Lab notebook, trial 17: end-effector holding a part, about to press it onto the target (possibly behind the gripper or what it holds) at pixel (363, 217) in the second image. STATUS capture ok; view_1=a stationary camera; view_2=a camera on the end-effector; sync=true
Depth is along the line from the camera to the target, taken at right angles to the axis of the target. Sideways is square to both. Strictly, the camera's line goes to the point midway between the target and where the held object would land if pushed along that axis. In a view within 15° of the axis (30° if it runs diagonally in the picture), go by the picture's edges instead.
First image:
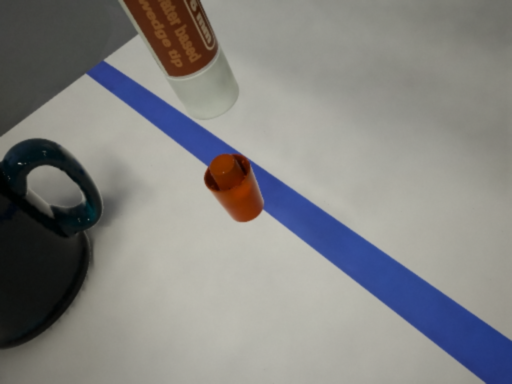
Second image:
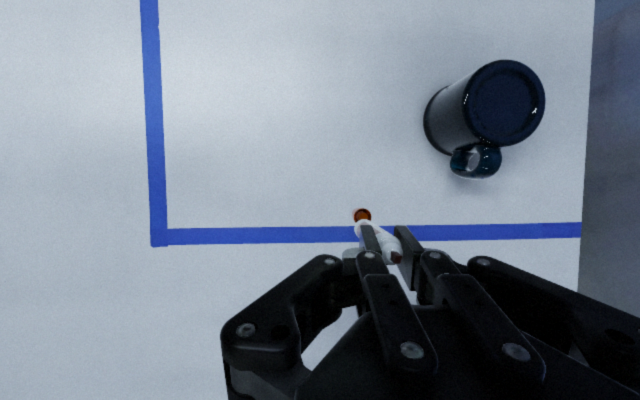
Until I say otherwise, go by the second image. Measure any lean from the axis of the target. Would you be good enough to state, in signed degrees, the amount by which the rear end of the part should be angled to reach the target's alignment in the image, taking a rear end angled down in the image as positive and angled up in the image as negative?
+3°
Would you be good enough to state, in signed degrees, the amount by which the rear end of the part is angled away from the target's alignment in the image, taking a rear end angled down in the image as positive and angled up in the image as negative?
-3°
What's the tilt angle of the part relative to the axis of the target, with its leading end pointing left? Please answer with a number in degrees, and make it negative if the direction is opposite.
-4
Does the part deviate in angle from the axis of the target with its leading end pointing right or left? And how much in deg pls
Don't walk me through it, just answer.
Right, 4°
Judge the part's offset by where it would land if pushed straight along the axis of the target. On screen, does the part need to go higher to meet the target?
Yes
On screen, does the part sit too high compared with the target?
No
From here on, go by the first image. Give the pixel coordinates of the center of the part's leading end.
(212, 97)
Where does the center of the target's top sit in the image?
(221, 163)
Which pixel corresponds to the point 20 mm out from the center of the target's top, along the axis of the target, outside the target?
(199, 123)
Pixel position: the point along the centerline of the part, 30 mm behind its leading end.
(167, 13)
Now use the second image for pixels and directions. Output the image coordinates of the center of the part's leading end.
(364, 228)
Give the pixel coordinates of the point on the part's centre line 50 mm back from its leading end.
(374, 238)
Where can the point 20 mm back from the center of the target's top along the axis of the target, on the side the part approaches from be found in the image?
(368, 220)
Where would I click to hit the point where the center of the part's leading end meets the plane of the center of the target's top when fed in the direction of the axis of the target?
(357, 223)
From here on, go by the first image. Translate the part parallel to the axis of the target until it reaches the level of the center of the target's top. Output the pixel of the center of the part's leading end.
(243, 160)
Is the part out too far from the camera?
No
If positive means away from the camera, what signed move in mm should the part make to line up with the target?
+3.8 mm
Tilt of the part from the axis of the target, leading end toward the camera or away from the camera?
Away
